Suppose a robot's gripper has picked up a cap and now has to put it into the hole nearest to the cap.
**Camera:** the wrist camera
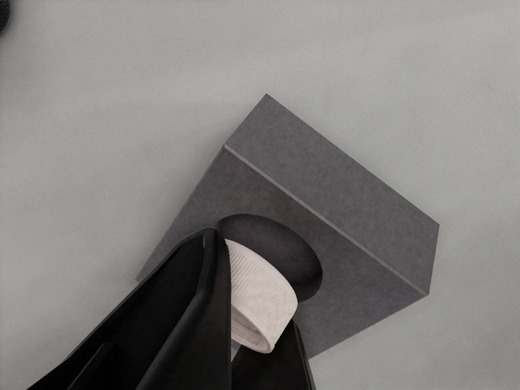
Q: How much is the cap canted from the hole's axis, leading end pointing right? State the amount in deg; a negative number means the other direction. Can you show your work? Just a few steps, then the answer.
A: Leading end at (252, 273)
10 mm back along its center line: (230, 303)
If it were straight, that would be at (237, 301)
The difference has a component of 5.2 px left
At about 3.98 px/mm, that's 5.2 / 3.98 = 1.3 mm
Its tail end leans asin(1.3 / 10) = 7° that way, so its leading end points right
Answer: +7

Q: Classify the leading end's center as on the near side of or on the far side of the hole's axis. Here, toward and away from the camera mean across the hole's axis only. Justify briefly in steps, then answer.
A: Leading end at (252, 273), hole at (263, 261)
Gap along the axis ≈ 6.0 mm
Pushed straight in, it lands at (261, 257)
Its miss has a component of 2.7 px to the near side
Scale that way ≈ 2.28 px/mm
Offset = 2.7 / 2.28 = 1.2 mm
Answer: Near side

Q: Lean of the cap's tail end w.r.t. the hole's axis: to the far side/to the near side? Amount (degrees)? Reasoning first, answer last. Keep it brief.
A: Leading end at (252, 273)
10 mm back along its center line: (230, 303)
If it were straight, that would be at (237, 301)
The difference has a component of 6.3 px to the far side
At about 2.17 px/mm, that's 6.3 / 2.17 = 2.9 mm
Its tail end leans asin(2.9 / 10) = 17° that way, so its leading end points to the near side
Answer: 17° to the far side
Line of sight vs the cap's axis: 71°
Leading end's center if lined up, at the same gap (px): (254, 277)
